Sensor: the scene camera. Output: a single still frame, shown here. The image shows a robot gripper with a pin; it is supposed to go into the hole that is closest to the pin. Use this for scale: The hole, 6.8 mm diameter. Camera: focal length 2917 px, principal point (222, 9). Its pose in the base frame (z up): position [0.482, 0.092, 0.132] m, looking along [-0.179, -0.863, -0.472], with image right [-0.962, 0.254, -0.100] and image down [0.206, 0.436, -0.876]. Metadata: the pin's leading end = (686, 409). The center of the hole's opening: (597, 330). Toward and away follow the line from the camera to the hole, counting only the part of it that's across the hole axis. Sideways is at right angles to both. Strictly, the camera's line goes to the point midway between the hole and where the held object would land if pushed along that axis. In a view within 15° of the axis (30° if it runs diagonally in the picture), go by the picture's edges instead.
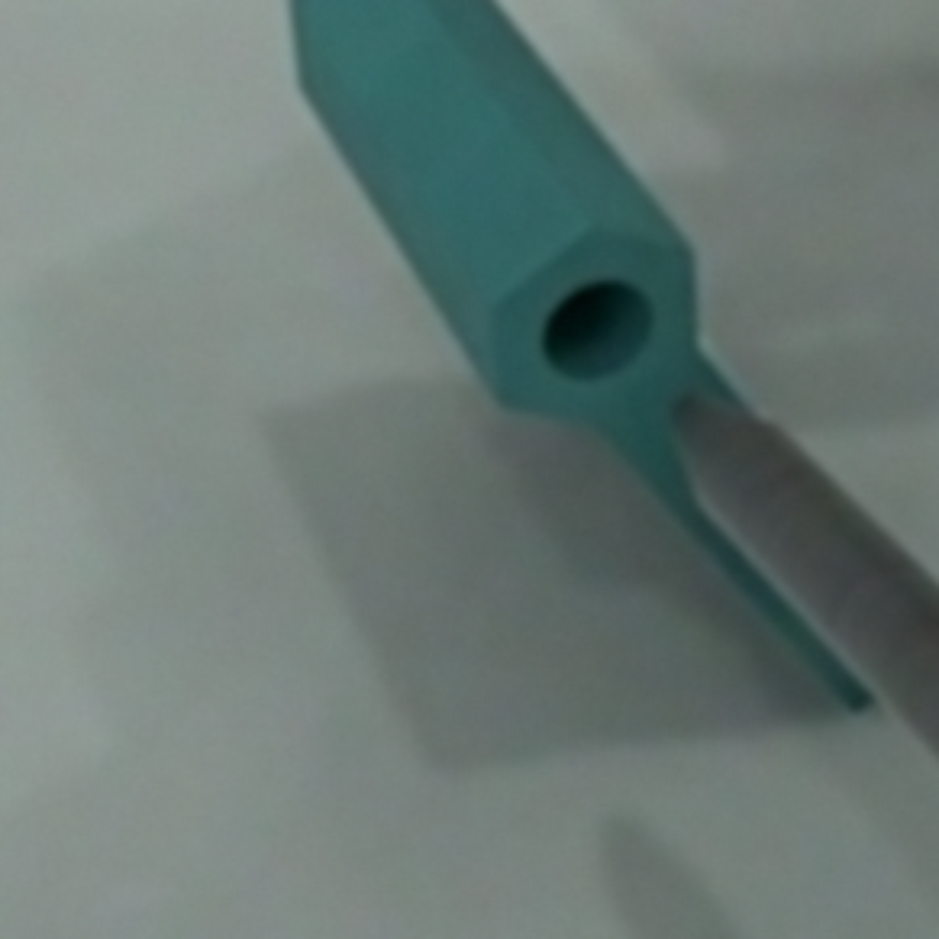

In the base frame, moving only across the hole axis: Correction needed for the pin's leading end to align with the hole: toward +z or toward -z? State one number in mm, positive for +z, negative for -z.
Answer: 1
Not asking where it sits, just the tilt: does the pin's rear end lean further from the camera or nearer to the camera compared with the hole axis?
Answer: Nearer
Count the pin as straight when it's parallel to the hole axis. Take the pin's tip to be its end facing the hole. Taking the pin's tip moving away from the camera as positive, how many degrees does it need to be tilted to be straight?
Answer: -4°
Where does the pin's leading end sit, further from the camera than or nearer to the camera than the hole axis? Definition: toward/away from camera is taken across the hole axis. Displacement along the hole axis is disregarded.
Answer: Further
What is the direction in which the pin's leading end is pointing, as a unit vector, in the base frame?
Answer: [0.05, -0.99, -0.10]
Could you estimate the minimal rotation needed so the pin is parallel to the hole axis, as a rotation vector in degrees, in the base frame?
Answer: [-6, 0, -3]
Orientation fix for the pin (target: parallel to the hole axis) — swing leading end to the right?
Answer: Yes
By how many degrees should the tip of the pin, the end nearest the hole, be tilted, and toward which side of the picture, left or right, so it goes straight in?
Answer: 5° to the right
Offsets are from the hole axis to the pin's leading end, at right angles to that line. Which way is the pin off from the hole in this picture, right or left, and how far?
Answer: Right, 1 mm
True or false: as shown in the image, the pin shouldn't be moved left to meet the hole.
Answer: False
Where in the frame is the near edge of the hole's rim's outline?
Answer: (570, 292)
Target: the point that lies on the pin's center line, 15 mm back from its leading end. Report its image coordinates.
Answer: (815, 543)
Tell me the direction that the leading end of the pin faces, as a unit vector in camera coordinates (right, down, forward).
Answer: [-0.30, -0.33, 0.90]
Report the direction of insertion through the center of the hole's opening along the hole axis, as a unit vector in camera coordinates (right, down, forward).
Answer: [-0.26, -0.43, 0.86]
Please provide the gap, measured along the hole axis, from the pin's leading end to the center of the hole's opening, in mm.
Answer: 7
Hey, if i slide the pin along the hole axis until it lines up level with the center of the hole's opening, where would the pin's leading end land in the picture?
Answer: (636, 340)
